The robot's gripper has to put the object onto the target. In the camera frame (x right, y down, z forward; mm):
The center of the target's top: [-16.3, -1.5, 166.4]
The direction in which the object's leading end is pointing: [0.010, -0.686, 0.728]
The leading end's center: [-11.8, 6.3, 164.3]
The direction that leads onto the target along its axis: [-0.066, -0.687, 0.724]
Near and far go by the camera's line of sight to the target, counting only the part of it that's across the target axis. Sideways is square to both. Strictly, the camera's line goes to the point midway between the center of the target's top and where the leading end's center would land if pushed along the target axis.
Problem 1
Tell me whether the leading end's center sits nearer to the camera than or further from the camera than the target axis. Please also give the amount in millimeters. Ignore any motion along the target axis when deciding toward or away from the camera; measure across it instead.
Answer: 4 mm further
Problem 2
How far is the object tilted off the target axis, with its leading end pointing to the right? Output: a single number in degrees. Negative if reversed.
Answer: 4
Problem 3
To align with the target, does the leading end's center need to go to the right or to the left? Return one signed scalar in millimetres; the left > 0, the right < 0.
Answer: 4
